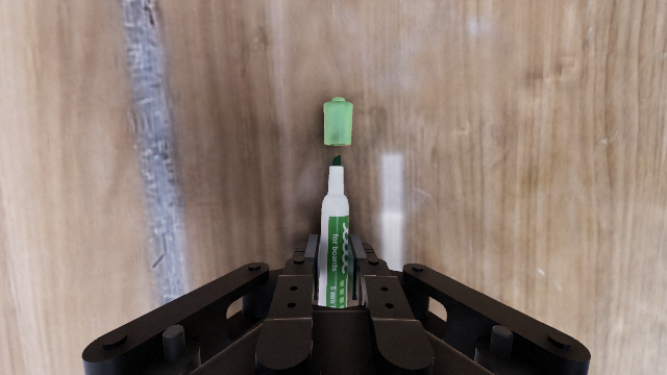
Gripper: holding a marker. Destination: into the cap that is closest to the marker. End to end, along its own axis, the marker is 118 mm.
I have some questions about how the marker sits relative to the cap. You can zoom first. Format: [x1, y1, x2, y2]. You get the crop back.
[280, 130, 390, 240]
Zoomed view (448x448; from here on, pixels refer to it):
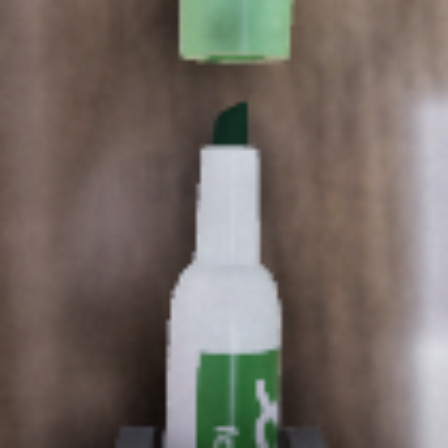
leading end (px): (236, 101)
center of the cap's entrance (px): (234, 58)
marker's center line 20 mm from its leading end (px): (233, 240)
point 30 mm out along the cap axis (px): (231, 263)
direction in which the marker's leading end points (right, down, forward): [0.03, -1.00, -0.08]
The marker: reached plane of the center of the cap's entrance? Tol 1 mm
no
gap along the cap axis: 6.3 mm
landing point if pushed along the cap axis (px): (237, 56)
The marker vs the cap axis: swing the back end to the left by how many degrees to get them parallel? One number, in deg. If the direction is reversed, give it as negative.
-0.7
